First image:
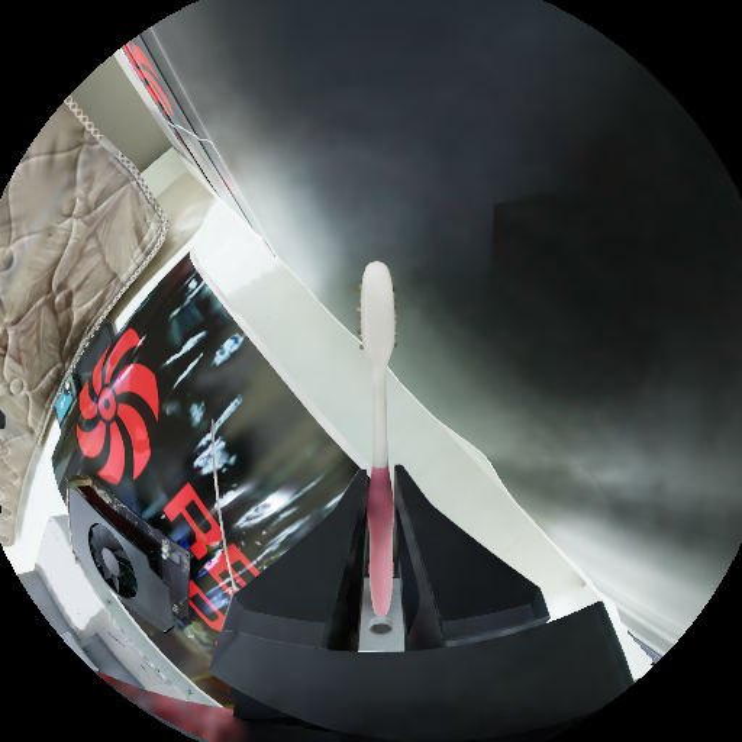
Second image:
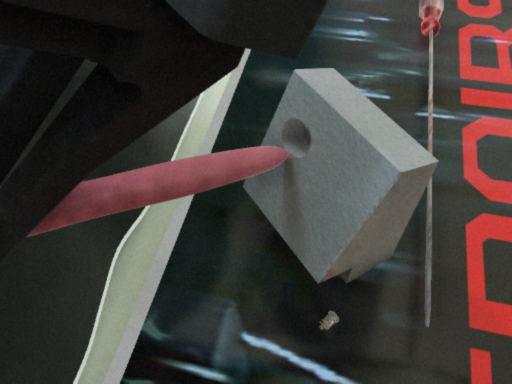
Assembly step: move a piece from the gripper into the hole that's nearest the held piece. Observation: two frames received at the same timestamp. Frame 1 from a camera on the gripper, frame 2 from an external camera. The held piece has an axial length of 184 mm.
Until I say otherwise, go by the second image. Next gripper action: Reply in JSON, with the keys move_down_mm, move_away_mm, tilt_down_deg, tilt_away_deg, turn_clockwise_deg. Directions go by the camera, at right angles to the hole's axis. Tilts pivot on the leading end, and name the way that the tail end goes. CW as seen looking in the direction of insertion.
{"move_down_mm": -4.8, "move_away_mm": -5.1, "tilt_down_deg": -2, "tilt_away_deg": -2, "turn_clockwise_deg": 0}
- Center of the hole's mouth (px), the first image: (380, 625)
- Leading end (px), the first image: (381, 614)
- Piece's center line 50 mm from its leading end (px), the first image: (381, 566)
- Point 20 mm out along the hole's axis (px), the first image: (380, 611)
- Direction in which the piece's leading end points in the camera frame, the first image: [0.02, 0.98, 0.18]
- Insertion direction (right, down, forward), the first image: [0.03, 0.97, 0.23]
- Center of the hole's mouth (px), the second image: (295, 137)
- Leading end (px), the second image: (285, 153)
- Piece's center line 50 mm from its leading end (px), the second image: (160, 183)
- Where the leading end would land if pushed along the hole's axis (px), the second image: (288, 152)
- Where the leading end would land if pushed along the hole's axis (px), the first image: (381, 615)

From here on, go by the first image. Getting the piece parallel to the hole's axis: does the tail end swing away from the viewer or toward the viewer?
Toward

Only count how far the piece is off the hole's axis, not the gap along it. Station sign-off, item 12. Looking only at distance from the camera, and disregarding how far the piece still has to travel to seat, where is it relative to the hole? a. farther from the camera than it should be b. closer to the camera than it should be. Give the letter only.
a

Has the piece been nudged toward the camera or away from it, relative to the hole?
Away from it
